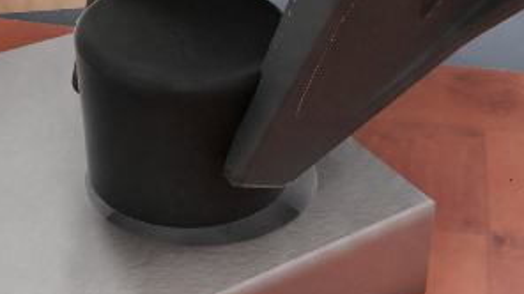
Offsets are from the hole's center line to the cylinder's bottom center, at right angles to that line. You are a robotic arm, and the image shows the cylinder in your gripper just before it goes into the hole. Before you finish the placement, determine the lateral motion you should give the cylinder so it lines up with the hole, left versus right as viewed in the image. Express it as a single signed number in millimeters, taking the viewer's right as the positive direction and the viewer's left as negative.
+1.6 mm

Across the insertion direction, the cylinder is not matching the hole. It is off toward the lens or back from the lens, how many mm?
Toward the lens, 1.0 mm.

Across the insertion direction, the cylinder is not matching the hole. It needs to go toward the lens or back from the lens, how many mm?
Back from the lens, 1.0 mm.

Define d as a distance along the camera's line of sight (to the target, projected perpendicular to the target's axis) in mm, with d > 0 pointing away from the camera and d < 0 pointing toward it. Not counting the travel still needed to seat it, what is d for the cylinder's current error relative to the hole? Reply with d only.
-1.0
